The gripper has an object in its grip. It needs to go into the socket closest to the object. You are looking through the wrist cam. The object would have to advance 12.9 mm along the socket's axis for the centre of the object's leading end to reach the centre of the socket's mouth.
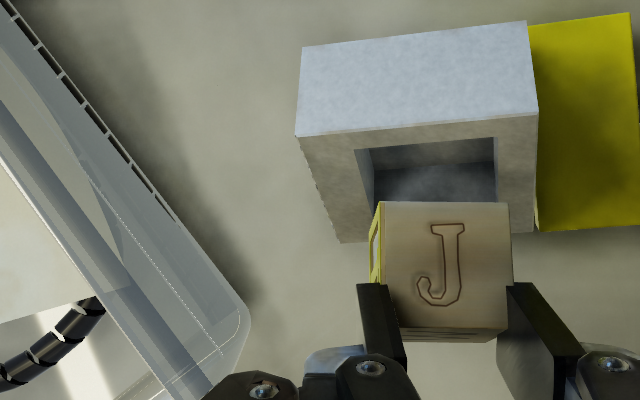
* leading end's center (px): [433, 218]
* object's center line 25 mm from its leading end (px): [437, 318]
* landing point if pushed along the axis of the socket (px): [432, 175]

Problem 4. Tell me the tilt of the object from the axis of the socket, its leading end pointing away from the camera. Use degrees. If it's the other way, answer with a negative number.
-15

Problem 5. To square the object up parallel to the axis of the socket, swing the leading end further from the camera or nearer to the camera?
further

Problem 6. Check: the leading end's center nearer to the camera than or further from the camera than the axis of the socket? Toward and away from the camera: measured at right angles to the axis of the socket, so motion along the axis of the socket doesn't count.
nearer

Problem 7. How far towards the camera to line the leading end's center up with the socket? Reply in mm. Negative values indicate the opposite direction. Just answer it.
-3.1
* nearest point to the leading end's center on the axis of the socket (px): [431, 224]
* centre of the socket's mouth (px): [429, 182]

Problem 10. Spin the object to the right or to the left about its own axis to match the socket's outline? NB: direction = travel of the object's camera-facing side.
left

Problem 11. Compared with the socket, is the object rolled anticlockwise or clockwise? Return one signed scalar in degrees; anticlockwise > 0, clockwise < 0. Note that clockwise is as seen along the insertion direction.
-13
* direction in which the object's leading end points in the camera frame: [0.01, -0.95, 0.30]
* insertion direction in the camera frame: [0.05, -0.85, 0.53]
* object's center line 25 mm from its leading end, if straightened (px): [437, 311]

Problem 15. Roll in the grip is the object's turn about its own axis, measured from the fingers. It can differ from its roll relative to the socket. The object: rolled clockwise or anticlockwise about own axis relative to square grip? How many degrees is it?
anticlockwise, 1 degree
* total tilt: 15 degrees
